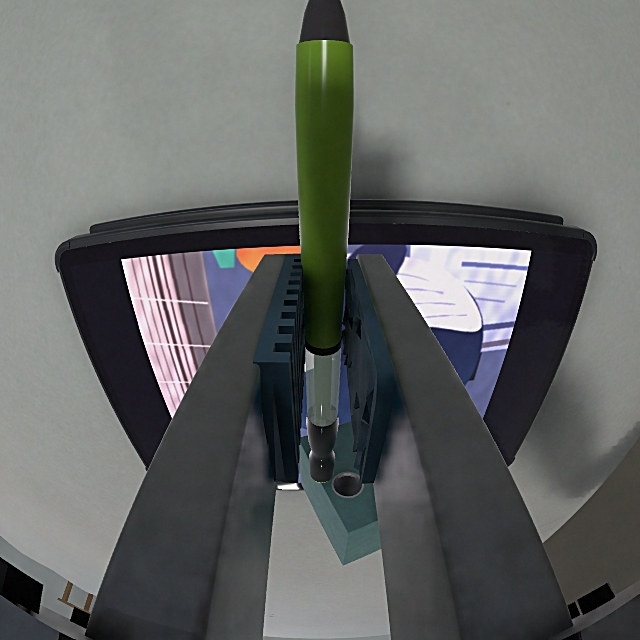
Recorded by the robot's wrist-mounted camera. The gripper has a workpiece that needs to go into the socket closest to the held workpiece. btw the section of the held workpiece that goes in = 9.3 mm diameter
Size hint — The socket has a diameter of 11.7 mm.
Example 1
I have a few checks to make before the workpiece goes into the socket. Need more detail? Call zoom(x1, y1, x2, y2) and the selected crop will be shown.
zoom(230, 390, 370, 530)
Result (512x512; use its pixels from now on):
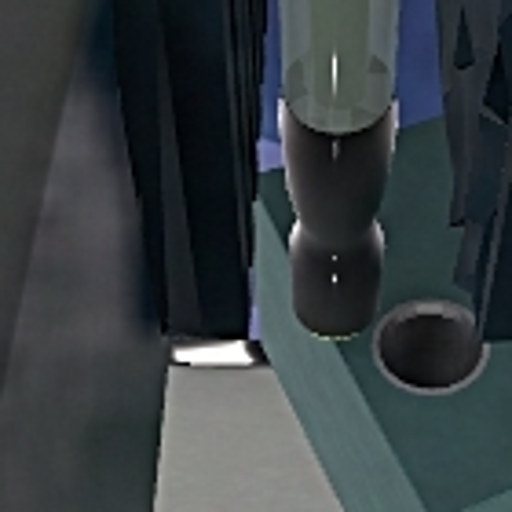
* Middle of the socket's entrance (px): (430, 345)
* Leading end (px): (336, 306)
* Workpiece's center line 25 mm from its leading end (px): (337, 186)
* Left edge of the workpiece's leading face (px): (292, 303)
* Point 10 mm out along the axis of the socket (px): (436, 297)
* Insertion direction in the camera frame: [0.00, 0.88, 0.48]
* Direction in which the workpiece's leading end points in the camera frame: [0.00, 0.80, 0.60]
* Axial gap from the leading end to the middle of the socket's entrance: 0.8 cm
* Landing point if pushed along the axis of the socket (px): (336, 344)
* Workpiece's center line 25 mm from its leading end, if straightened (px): (336, 157)
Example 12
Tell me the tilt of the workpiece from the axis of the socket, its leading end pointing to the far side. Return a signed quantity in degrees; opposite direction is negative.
8
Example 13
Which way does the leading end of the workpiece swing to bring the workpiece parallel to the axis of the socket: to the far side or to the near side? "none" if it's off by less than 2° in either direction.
Near side
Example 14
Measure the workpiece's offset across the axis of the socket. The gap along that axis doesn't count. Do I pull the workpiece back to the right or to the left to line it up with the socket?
right
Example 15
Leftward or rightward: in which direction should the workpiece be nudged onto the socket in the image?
Rightward
